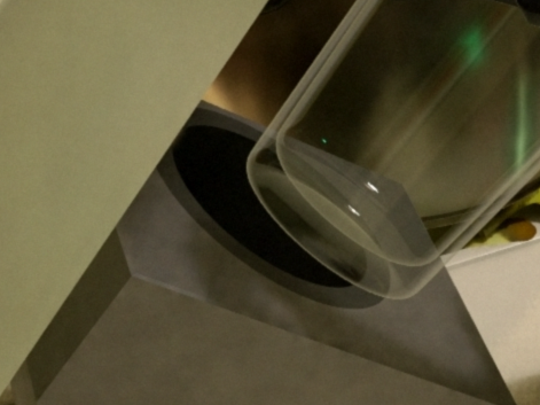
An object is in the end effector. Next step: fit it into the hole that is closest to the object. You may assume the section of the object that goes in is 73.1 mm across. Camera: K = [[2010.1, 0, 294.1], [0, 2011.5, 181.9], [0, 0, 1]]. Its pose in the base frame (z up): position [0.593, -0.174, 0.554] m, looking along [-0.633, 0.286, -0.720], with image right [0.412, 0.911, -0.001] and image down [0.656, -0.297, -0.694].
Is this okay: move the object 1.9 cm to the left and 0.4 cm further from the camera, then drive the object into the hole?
Not yet. Swing the object's tail end 6° nearer to the camera, pivoting on its leading end. Then make that move, and guide it straight in.

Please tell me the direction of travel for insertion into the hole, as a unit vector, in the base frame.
[0.00, -0.62, -0.78]

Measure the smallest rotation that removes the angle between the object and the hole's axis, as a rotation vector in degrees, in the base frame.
[6, 3, -2]

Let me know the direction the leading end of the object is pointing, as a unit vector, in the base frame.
[0.06, -0.69, -0.72]
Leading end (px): (326, 230)
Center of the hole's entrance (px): (271, 204)
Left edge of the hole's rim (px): (178, 131)
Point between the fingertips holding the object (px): (481, 37)
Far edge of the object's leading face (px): (343, 207)
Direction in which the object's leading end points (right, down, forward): [-0.61, 0.74, 0.28]
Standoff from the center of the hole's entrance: 0.7 cm
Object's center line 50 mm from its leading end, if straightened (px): (420, 113)
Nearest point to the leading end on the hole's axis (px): (282, 189)
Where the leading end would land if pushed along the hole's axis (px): (315, 245)
